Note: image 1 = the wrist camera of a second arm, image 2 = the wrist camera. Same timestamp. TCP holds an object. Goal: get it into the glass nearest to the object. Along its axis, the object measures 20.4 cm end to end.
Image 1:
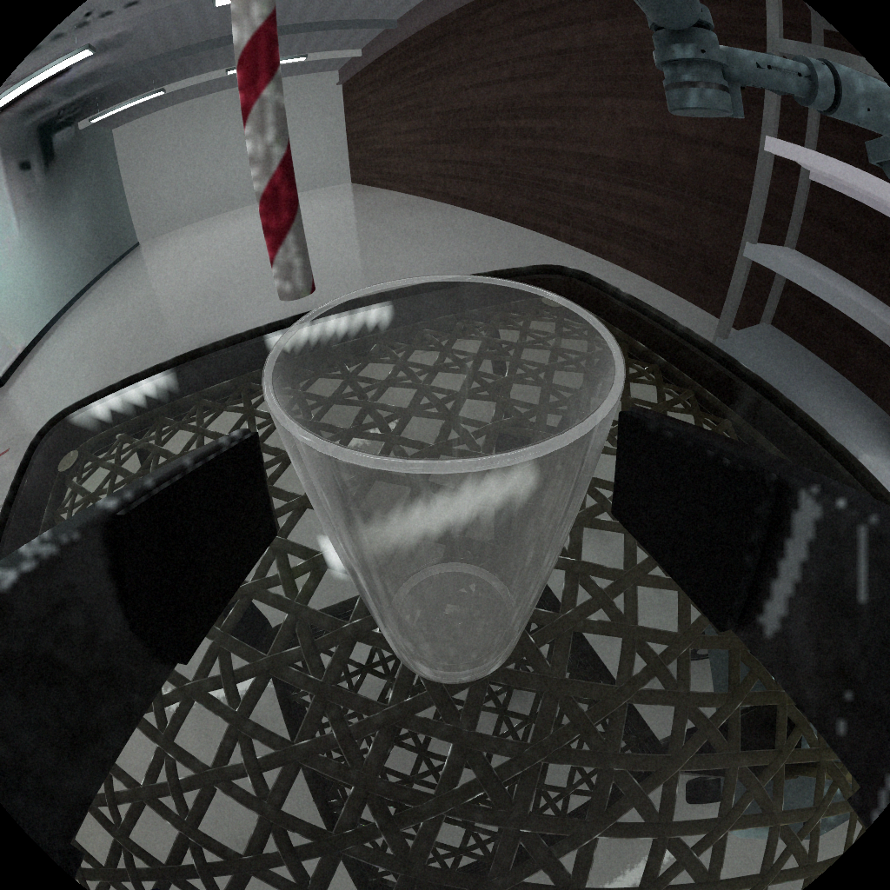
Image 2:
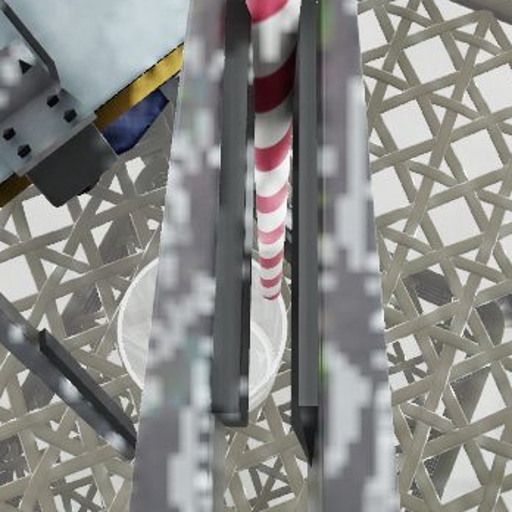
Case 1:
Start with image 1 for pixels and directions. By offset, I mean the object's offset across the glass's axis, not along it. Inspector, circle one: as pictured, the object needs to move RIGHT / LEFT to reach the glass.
Right

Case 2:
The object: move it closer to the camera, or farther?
Closer

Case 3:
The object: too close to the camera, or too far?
Too far
